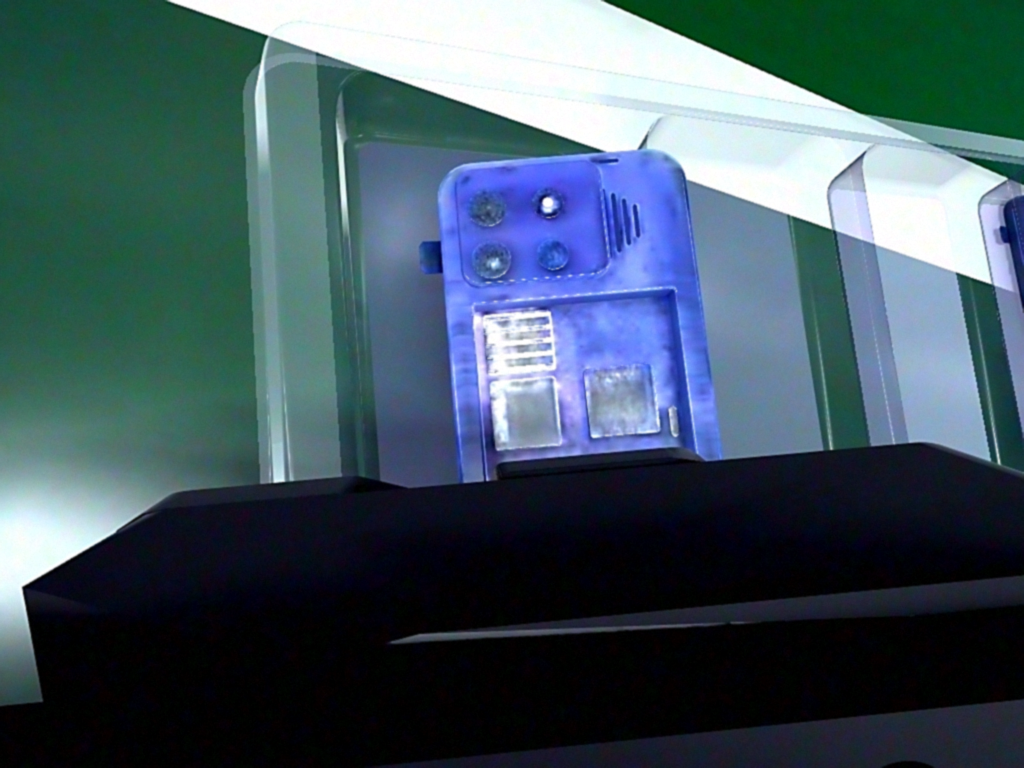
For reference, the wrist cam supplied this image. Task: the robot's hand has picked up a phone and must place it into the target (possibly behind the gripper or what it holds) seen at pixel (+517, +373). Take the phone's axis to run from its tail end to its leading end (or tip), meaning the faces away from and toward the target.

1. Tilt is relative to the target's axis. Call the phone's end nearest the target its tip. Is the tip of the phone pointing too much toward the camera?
No

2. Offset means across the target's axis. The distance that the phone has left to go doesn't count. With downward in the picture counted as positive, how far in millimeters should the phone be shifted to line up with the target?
-21.6 mm
